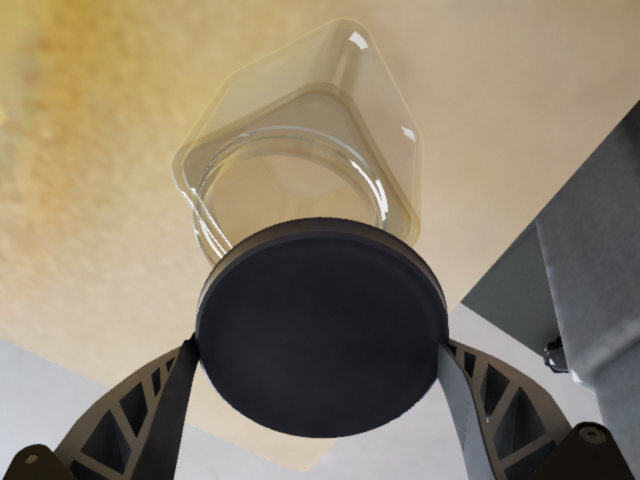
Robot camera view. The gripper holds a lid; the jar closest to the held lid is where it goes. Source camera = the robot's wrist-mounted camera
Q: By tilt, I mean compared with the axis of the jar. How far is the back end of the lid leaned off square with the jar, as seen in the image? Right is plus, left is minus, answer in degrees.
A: 6.0°
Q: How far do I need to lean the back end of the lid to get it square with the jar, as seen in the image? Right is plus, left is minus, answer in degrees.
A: -6.0°
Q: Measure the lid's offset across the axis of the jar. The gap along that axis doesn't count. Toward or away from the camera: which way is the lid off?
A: Away from the camera
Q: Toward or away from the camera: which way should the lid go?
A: Toward the camera
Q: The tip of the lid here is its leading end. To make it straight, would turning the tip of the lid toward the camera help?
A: Yes
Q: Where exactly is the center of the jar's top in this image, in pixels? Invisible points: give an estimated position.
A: x=285, y=235
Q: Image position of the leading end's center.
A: x=321, y=327
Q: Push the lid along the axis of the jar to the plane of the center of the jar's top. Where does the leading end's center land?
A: x=336, y=252
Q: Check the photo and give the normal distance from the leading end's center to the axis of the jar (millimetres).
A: 18.4 mm
